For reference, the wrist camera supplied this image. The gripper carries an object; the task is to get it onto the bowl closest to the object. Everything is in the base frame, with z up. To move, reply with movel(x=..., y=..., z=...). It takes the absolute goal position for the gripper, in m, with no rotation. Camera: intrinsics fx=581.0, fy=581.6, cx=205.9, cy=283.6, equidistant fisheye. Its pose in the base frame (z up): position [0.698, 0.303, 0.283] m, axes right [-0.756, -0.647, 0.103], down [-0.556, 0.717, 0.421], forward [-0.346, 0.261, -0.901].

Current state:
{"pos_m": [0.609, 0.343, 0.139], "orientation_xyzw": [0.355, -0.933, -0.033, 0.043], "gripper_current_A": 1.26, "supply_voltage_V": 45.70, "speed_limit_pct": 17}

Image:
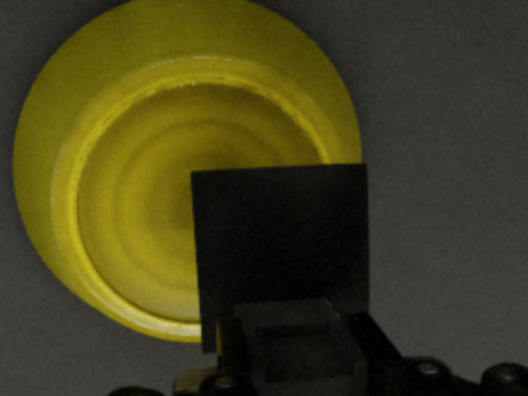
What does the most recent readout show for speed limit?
17%
